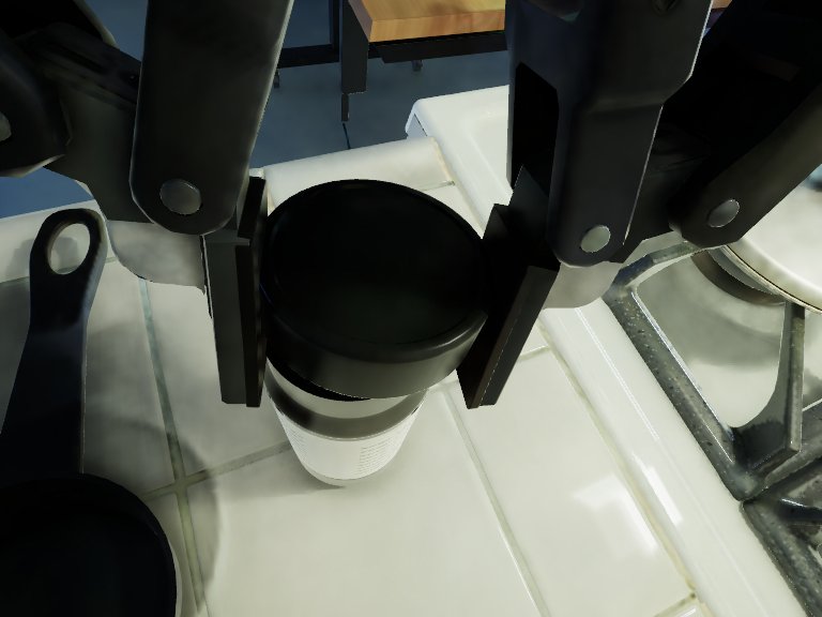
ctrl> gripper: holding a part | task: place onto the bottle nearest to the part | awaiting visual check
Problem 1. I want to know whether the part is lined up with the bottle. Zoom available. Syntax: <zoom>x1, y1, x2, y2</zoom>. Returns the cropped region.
<zoom>170, 140, 540, 510</zoom>
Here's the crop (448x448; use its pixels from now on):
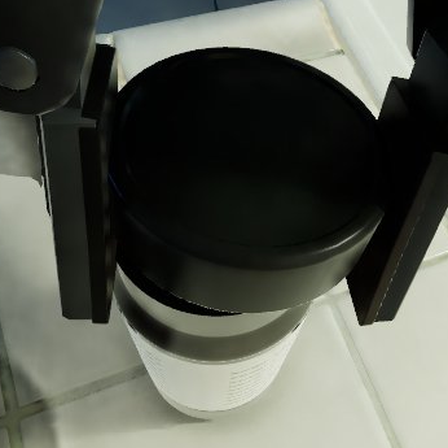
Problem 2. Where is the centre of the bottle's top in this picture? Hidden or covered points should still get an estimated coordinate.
(219, 209)
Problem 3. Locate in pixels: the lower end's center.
(243, 194)
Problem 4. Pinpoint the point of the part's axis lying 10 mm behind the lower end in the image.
(251, 154)
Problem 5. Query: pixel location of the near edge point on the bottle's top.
(210, 317)
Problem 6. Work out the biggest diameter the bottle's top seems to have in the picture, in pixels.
223 px
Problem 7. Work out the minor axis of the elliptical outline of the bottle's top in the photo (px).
196 px
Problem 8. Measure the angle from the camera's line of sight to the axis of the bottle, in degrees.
28 degrees
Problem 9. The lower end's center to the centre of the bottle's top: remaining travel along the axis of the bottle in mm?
7 mm
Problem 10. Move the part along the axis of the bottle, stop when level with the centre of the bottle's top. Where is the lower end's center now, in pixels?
(241, 212)
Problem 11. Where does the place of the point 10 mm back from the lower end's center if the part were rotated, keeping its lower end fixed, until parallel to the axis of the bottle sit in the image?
(246, 162)
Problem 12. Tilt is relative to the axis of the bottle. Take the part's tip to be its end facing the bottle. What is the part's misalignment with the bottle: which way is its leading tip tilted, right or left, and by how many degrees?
Left, 4 degrees
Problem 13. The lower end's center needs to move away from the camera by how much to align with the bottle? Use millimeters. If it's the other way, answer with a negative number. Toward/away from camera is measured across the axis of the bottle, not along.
0
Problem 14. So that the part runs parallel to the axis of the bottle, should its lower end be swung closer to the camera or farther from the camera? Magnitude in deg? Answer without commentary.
Farther, 9 degrees
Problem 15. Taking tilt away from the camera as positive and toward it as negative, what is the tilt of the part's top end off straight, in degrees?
+9°
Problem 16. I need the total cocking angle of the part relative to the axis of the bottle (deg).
10 degrees
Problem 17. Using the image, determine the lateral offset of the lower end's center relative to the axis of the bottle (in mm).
4 mm
